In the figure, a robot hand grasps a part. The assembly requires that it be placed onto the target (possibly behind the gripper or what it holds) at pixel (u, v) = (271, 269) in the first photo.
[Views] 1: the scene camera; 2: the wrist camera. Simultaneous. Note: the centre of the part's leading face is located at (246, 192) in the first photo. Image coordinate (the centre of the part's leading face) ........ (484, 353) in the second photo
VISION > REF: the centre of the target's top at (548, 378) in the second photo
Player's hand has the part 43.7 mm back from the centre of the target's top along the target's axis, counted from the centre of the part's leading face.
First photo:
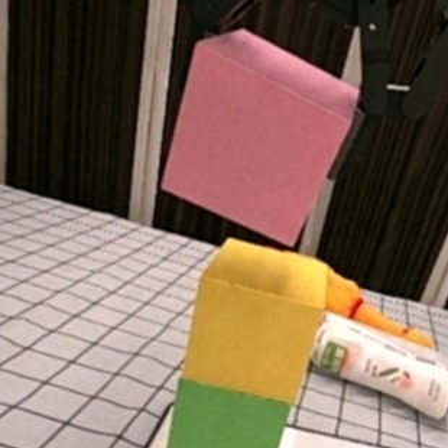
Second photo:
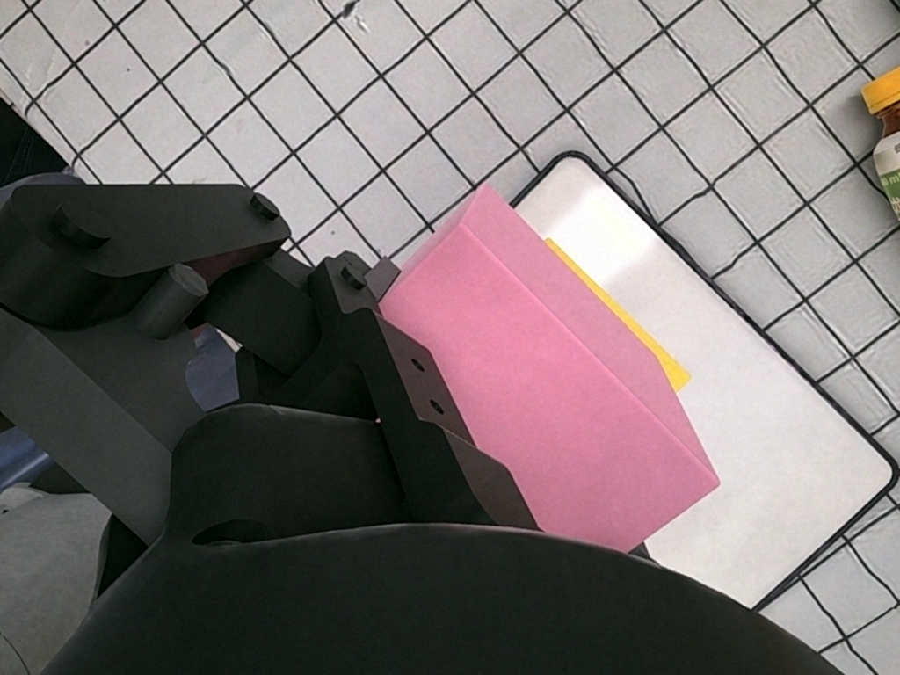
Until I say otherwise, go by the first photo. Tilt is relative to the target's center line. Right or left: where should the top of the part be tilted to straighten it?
left

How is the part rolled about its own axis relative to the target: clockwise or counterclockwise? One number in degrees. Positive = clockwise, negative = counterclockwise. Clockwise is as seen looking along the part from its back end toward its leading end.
1.1

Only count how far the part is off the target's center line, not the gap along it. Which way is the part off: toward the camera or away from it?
Toward the camera, 4 mm.

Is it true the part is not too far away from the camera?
Yes

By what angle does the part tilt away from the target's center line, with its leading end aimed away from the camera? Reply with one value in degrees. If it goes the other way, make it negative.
13.4

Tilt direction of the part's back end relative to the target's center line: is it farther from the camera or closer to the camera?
Closer
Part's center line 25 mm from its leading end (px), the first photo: (261, 152)
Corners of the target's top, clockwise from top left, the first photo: (228, 237), (327, 264), (325, 308), (198, 275)
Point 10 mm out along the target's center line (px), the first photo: (275, 254)
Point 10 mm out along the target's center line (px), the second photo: (550, 381)
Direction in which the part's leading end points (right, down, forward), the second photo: [0.11, -0.32, 0.94]
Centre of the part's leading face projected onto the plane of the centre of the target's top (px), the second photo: (487, 343)
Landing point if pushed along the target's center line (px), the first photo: (231, 262)

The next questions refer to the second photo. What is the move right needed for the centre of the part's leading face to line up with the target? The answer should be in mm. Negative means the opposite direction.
21

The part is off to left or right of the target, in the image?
Left
